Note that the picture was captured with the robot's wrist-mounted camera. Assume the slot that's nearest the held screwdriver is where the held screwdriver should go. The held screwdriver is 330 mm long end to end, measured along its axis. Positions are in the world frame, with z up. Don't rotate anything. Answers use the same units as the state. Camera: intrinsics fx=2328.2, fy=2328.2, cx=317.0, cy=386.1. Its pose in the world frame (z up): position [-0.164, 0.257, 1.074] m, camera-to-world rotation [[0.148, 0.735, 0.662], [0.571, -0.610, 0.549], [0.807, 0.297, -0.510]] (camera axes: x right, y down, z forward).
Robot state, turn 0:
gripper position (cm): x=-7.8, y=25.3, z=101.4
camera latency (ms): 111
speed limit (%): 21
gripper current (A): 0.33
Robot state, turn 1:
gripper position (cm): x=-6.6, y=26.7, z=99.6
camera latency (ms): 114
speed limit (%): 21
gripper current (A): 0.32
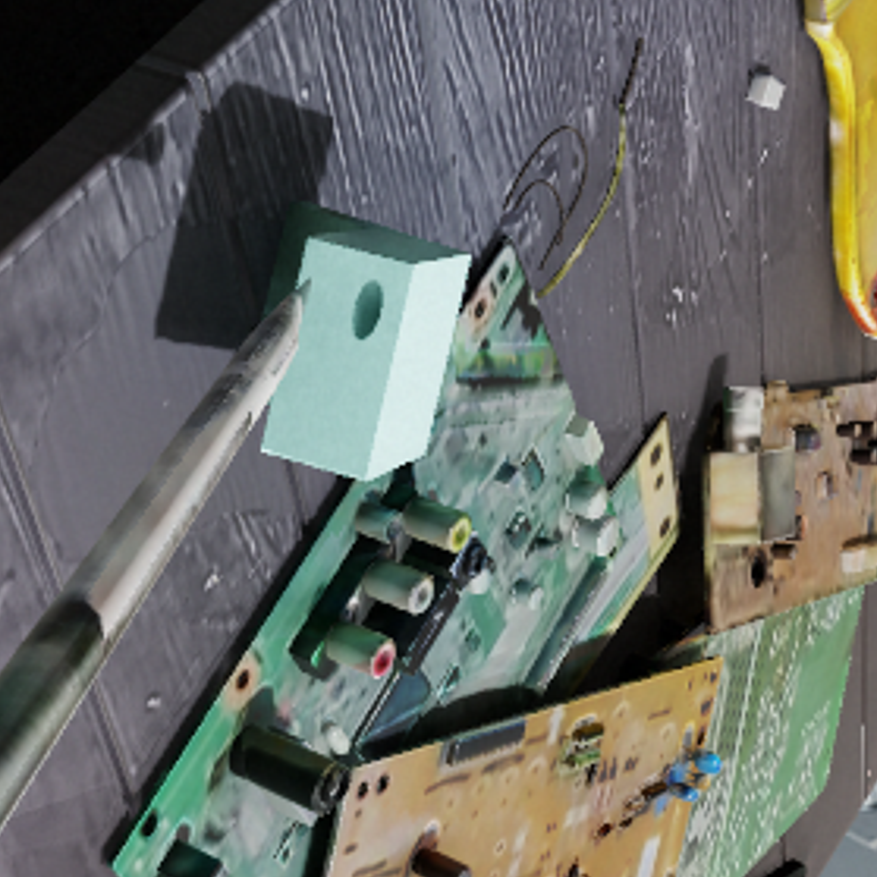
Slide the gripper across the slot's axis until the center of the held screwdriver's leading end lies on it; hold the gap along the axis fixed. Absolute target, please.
x=-6.4, y=26.8, z=100.3
